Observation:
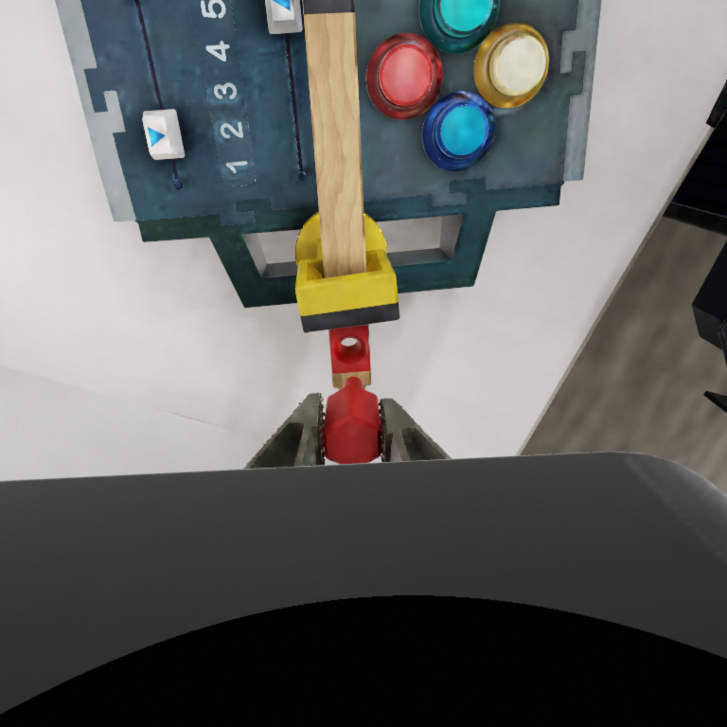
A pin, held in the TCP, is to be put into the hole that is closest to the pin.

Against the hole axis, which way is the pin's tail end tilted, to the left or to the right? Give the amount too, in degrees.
left, 3.4°

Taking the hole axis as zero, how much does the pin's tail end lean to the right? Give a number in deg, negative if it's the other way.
-3.4
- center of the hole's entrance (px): x=349, y=349
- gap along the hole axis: 0.0199 m

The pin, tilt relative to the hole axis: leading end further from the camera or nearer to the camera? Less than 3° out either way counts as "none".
none
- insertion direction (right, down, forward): [-0.07, -0.42, 0.90]
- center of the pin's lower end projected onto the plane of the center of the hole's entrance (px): x=350, y=356

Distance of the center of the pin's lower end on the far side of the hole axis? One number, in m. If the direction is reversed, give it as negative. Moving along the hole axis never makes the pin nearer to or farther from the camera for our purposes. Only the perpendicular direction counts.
+0.0031

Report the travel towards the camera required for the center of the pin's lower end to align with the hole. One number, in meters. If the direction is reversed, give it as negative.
+0.0031
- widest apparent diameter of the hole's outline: 29 px
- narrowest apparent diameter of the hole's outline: 26 px

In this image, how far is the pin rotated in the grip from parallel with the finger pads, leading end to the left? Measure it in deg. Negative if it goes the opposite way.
0.0
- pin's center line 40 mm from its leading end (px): x=352, y=437
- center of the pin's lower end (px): x=353, y=379
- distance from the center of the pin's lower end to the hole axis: 0.0031 m
